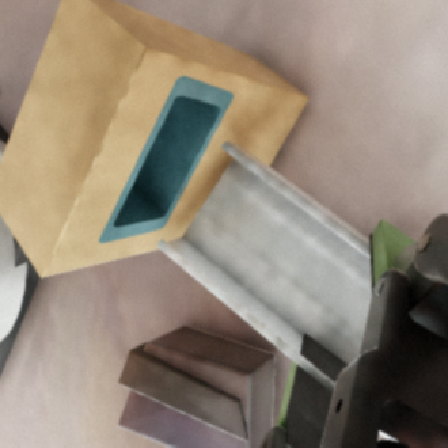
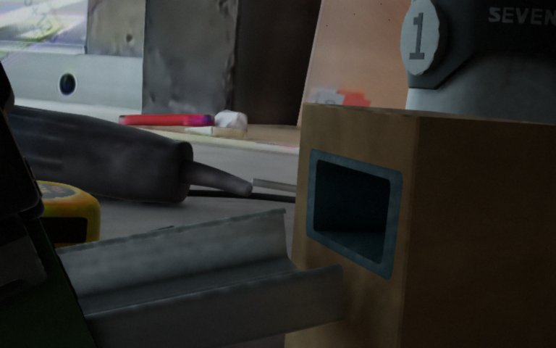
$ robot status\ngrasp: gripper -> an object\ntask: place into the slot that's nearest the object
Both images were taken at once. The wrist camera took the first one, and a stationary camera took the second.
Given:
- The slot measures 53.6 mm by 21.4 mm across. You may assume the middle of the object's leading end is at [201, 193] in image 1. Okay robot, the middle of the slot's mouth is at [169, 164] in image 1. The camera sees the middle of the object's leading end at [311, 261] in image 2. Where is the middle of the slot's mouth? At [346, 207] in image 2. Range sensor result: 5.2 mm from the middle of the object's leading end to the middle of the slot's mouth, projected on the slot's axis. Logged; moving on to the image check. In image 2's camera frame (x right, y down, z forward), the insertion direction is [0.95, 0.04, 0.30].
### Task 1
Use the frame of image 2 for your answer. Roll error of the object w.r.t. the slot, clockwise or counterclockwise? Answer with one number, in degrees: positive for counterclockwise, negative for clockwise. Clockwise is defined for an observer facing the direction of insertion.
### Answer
-10

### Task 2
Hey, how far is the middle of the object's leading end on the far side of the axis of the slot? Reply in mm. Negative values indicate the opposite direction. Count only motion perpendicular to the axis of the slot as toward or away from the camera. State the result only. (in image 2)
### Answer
13.0

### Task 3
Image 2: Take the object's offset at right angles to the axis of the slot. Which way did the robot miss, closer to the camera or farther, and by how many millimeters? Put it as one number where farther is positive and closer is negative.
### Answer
+13.0 mm

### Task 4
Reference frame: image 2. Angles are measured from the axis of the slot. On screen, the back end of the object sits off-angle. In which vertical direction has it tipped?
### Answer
Down

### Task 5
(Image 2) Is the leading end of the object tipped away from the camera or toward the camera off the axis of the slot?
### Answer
Toward

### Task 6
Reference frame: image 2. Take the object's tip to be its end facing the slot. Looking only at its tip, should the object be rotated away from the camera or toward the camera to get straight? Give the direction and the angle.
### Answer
Away from the camera, 2°

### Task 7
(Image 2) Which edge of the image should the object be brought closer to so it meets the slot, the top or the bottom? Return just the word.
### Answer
top

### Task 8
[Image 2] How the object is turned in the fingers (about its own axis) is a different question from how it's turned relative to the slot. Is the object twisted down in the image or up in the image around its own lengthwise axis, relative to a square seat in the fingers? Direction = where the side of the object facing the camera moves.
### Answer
Down
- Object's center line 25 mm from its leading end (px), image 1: [250, 231]
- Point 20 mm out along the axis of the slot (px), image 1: [203, 199]
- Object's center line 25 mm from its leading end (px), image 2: [226, 278]
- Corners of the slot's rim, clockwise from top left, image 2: [317, 158], [390, 180], [383, 267], [311, 229]
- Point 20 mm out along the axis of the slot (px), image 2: [276, 205]
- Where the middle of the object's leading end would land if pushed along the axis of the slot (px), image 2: [328, 261]
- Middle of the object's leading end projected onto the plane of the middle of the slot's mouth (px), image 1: [193, 185]

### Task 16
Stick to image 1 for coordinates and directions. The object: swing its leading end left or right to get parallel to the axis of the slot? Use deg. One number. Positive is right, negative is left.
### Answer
7

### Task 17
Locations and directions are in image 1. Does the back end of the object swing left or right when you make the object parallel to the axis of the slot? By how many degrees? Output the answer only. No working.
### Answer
Left, 7°

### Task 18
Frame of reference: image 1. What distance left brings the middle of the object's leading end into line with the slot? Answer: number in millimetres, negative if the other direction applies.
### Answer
1.0

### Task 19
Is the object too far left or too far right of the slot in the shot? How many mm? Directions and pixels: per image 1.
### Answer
Right, 1.0 mm
